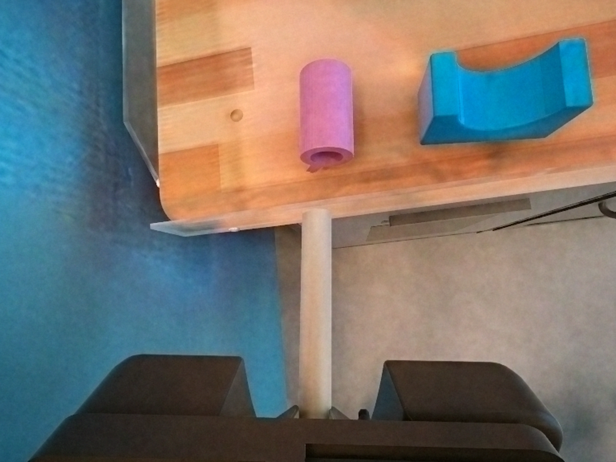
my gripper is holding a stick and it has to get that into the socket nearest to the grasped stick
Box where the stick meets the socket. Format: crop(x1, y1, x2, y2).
crop(180, 80, 440, 340)
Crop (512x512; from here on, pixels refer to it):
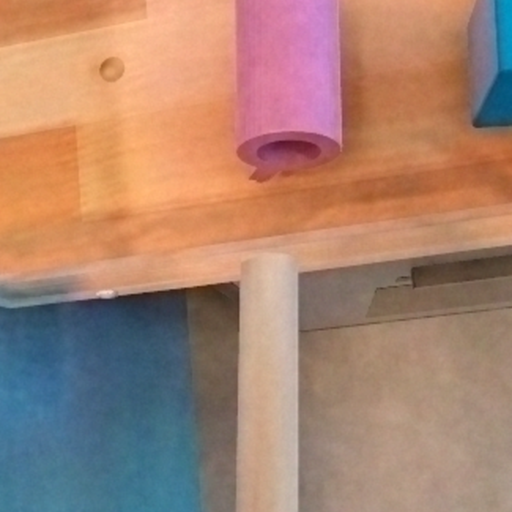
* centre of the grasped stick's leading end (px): (269, 258)
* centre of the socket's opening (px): (288, 152)
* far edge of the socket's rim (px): (288, 164)
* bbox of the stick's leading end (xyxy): [240, 251, 298, 265]
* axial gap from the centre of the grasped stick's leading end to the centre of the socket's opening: 24.4 mm
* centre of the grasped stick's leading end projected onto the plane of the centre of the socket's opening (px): (268, 168)
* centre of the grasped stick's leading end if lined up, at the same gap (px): (290, 249)

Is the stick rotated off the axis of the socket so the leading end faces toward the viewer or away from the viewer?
away

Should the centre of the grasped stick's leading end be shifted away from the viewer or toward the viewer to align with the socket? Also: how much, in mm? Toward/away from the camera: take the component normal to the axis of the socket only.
toward, 11.0 mm

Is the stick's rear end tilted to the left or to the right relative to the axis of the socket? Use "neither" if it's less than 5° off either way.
neither

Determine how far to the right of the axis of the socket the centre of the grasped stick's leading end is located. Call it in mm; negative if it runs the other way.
-5.2

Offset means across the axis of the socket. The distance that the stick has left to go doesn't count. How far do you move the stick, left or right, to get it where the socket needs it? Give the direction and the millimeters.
5.2 mm right
